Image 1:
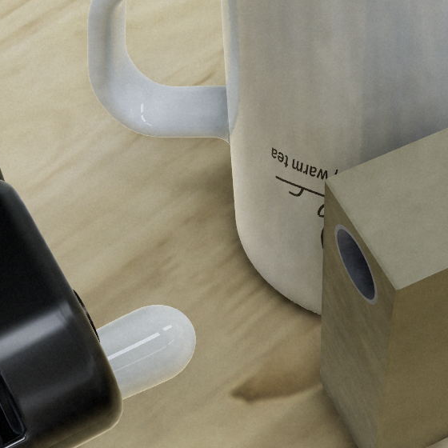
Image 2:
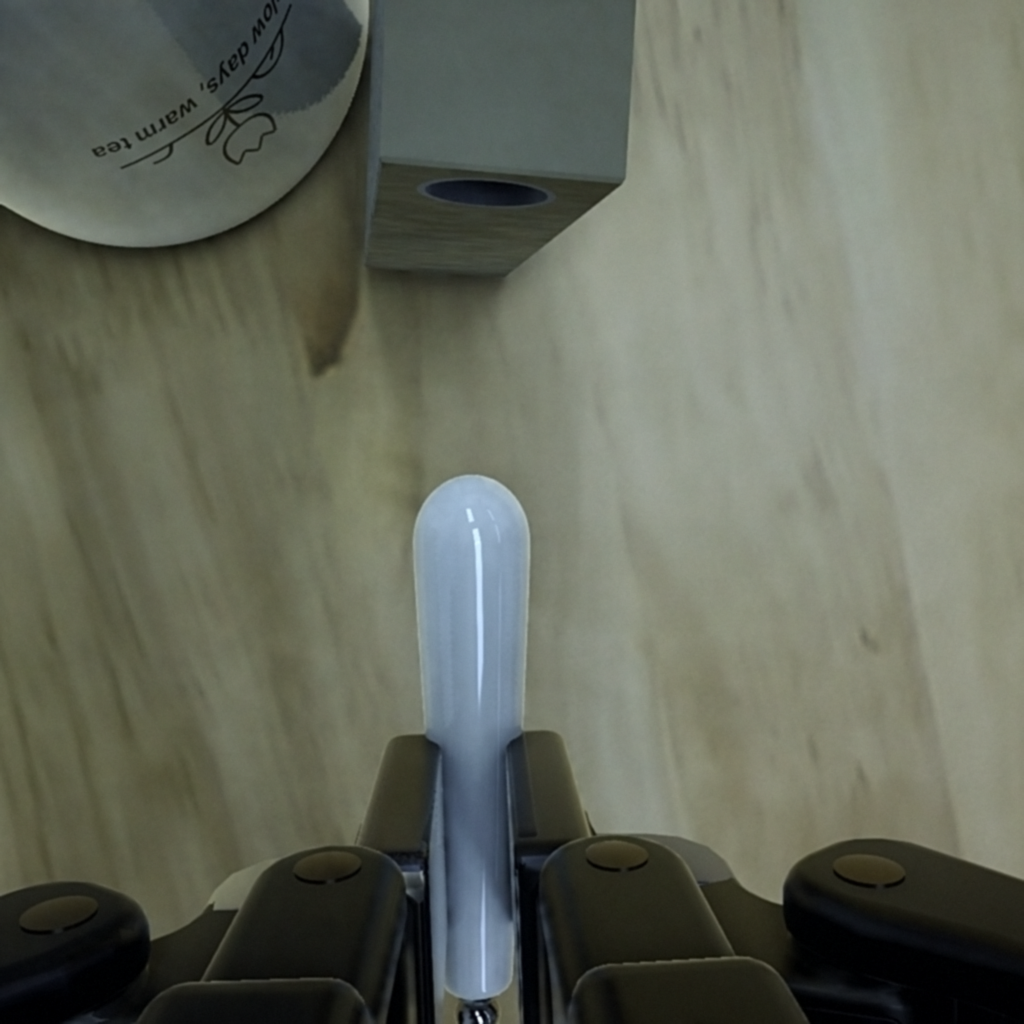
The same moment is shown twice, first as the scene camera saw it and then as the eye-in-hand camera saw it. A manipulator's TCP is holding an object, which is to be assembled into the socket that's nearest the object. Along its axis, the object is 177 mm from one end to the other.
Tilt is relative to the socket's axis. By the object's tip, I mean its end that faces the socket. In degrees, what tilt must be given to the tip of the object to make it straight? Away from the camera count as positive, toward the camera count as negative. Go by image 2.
-3°

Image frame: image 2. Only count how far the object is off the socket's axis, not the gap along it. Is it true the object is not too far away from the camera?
Yes

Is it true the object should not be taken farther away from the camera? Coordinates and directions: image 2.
No

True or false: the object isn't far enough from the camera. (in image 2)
True

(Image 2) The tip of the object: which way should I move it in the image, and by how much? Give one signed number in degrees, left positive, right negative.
-3°

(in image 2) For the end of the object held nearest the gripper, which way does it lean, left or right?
right

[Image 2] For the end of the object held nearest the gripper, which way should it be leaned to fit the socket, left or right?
left
